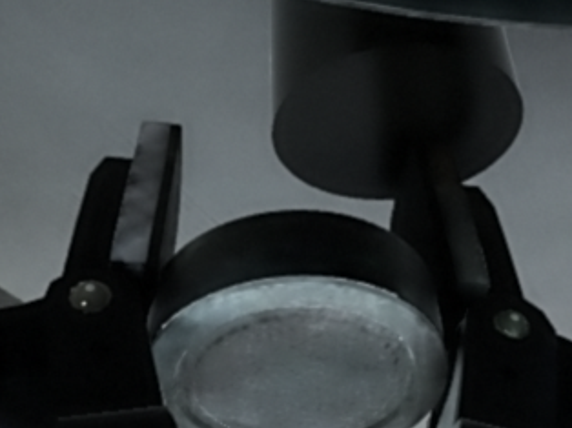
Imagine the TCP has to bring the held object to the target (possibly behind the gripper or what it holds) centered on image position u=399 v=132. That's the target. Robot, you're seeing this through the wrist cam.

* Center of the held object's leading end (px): (292, 315)
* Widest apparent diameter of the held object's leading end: 286 px
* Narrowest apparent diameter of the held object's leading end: 188 px
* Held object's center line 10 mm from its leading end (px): (295, 371)
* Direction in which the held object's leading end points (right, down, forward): [-0.04, -0.65, 0.76]
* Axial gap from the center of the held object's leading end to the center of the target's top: 30.6 mm
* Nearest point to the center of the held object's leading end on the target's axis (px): (421, 303)
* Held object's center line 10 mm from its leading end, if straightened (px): (295, 380)
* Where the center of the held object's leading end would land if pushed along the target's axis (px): (285, 143)
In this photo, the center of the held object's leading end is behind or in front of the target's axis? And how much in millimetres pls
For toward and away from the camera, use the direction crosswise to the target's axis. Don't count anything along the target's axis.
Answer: Behind, 0.4 mm
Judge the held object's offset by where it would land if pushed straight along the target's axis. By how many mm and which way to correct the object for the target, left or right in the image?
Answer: 18.4 mm right
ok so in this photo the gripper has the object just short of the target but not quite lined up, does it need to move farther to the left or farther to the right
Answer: farther to the right
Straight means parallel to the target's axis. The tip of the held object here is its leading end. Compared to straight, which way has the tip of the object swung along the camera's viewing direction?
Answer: Away from the camera
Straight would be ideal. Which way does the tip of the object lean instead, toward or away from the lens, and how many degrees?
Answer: Away from the lens, 15°
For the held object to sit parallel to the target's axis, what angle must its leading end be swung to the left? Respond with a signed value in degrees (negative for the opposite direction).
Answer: -1
